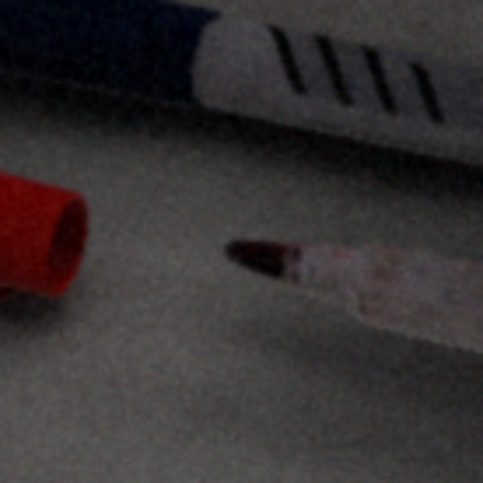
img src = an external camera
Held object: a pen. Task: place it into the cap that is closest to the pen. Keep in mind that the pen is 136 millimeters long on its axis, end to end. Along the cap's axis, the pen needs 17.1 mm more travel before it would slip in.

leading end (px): (225, 248)
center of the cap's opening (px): (67, 245)
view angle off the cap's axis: 70°
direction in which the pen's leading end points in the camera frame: [-0.92, -0.22, 0.32]
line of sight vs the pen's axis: 70°
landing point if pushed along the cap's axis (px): (67, 209)
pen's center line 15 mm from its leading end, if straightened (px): (367, 283)
